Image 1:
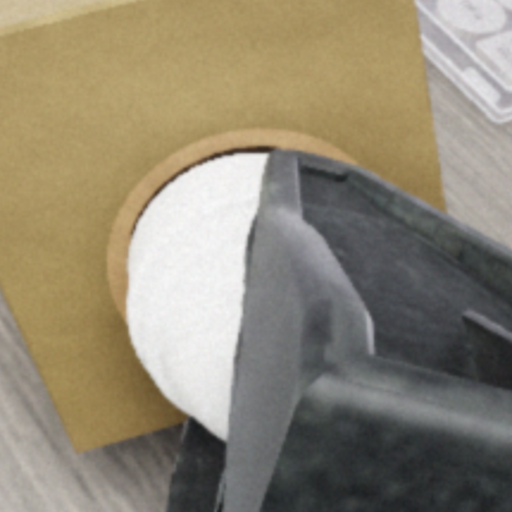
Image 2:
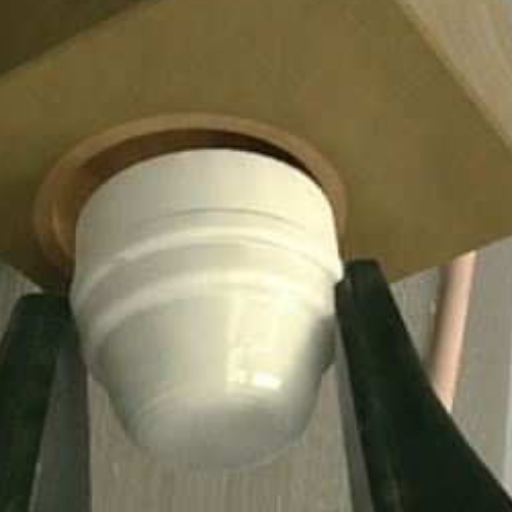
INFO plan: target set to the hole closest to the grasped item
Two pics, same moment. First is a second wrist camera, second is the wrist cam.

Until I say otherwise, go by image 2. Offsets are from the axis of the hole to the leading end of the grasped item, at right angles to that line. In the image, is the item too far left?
No
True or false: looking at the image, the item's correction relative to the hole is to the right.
False
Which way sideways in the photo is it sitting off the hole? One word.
right
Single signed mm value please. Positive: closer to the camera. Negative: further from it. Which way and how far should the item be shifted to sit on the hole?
-2.0
